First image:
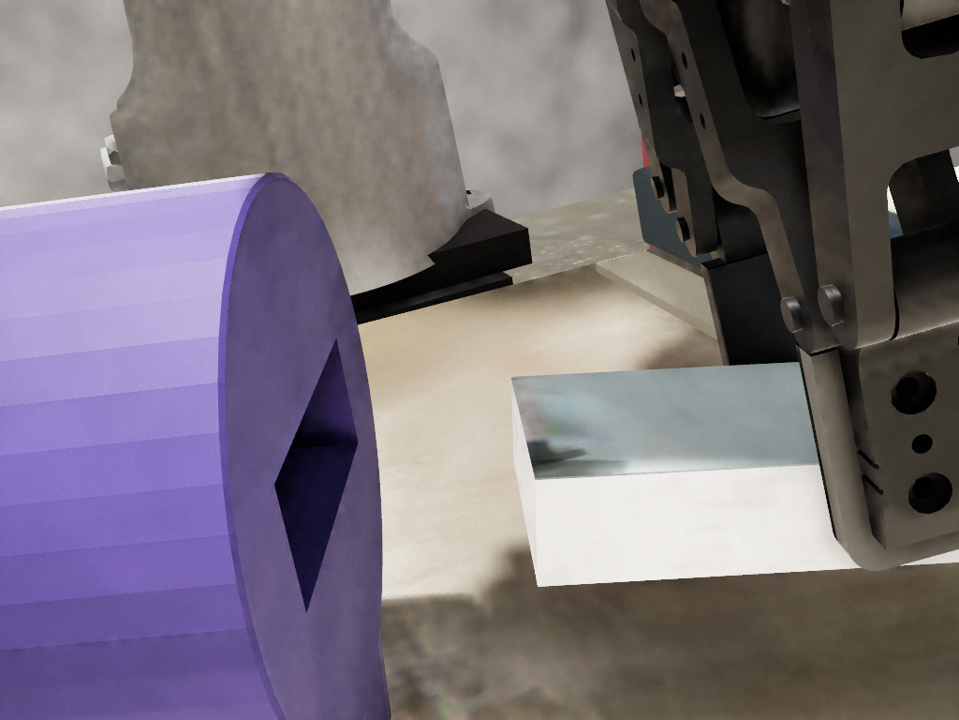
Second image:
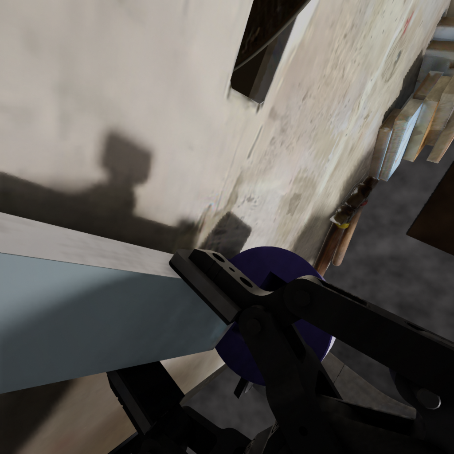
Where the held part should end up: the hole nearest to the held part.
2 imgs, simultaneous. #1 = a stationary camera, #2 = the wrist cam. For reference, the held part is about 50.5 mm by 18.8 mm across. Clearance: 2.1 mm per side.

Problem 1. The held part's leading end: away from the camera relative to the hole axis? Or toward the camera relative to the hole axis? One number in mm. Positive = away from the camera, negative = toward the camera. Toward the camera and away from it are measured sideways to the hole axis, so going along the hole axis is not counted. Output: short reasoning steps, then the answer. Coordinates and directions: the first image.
The first image: leading end at [522, 469], hole at [323, 460]
The second image: leading end at [226, 309], hole at [262, 310]
Let g be the gap along the axis, d the offset away from the first image's camera, and s the offset downward in the first image
s ≈ 5.3 mm
In the first image it looks 35.3 mm out along the axis: 0.97 g + 0.25 d = 35.3
In the second image it looks 23.3 mm out along the axis: 0.32 g + 0.86 d + 0.39 s = 23.3
Solving: g = 33.2 mm, d = 12.3 mm
Final answer: 12.3

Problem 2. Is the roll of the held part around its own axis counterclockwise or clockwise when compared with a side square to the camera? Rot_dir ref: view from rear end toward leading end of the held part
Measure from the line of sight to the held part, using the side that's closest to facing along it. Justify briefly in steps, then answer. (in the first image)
Across its leading end, its midline runs from [521, 421] to [524, 517]
Square to the camera, that would run from [519, 417] to [526, 522]
So it's rolled about 23° counterclockwise
Final answer: Counterclockwise

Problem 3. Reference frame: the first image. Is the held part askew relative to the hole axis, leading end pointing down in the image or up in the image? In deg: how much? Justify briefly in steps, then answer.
Leading end at [522, 469]
30 mm back along its center line: [687, 460]
If it were straight, that would be at [690, 452]
The difference has a component of 7.9 px down in the image
At about 5.61 px/mm, that's 7.9 / 5.61 = 1.4 mm
Its rear end leans asin(1.4 / 30) = 3° that way, so its leading end points up in the image
Final answer: Up, 3 degrees

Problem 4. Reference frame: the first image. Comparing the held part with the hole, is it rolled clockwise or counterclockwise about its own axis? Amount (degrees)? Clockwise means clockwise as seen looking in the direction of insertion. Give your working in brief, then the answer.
Across its leading end, its midline runs from [521, 421] to [524, 517]
Matched to the hole, that would run from [521, 423] to [523, 514]
So it's rolled about 6° clockwise
Final answer: Clockwise, 6 degrees

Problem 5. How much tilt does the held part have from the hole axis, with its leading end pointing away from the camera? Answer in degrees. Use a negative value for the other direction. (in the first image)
-7

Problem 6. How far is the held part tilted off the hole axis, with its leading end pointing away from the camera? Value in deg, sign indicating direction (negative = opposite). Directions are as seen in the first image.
-7

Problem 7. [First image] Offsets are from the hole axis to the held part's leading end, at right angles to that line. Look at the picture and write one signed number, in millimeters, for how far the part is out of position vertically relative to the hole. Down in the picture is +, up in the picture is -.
+5.3 mm

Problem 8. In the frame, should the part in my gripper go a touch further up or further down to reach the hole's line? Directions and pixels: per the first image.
up
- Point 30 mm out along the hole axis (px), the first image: [495, 442]
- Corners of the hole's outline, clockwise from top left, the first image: [336, 337], [358, 442], [306, 613], [274, 484]
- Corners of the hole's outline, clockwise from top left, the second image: [270, 271], [295, 289], [254, 351], [231, 330]
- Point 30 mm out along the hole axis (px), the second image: [247, 309]
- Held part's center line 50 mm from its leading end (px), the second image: [169, 309]
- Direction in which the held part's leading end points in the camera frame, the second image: [0.57, 0.27, 0.78]
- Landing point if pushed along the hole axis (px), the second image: [246, 310]
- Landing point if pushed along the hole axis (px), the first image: [342, 488]

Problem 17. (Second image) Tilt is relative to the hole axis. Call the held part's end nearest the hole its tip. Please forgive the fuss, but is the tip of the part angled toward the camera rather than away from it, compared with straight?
Yes

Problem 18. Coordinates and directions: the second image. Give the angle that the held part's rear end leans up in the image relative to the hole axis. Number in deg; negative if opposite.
0
